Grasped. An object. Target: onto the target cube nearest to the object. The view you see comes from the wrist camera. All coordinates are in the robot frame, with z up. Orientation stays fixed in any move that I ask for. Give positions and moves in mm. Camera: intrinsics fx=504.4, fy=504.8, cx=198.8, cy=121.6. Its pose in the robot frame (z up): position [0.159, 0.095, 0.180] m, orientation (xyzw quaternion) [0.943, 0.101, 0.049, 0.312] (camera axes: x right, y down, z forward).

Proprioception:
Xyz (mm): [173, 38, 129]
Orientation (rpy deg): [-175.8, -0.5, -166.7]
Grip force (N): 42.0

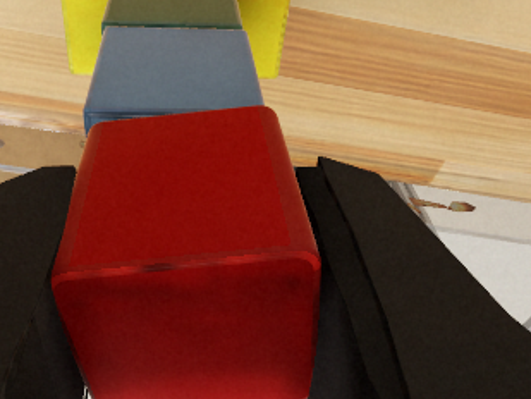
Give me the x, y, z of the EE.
[173, 38, 129]
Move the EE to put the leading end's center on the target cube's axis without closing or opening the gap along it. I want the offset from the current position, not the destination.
[-3, -1, 0]
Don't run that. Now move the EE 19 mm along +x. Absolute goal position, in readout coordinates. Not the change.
[192, 38, 129]
